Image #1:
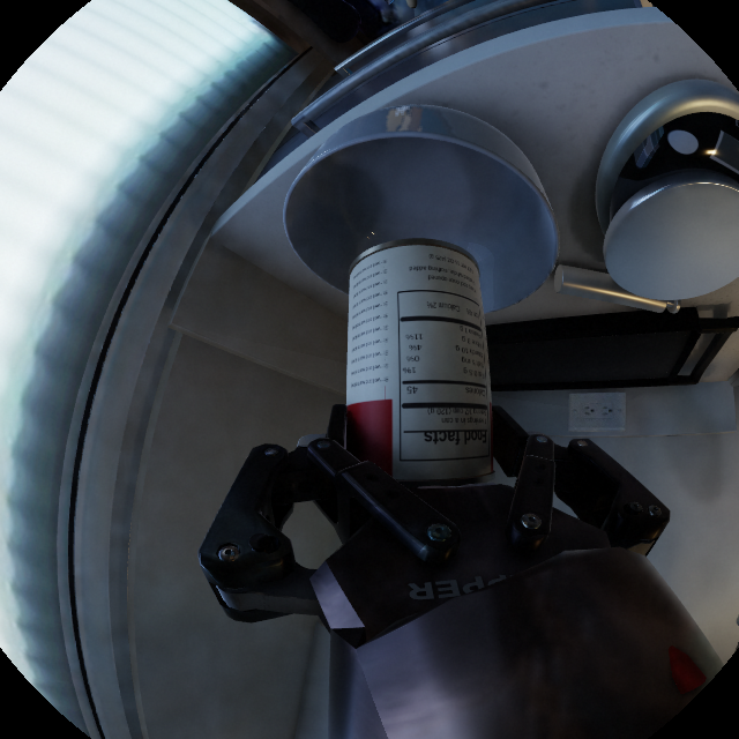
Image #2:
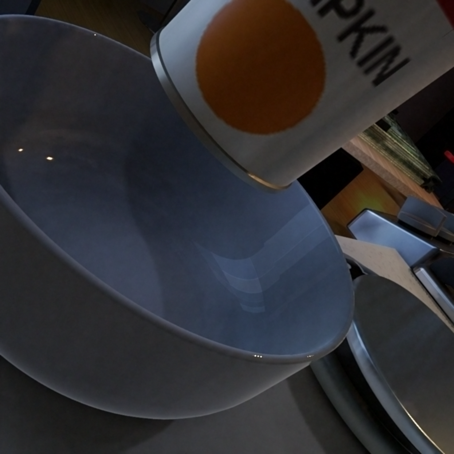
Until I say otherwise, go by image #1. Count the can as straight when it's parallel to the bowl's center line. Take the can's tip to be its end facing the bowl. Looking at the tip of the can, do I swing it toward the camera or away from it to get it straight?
Away
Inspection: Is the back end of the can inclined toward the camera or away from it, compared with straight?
The back end is inclined 4° away from the camera.
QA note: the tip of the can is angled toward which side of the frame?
Left
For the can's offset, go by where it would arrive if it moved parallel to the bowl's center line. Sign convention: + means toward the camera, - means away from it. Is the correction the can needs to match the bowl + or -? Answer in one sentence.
The correction is -.
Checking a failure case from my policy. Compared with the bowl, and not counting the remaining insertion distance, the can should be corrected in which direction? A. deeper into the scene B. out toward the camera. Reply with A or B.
A
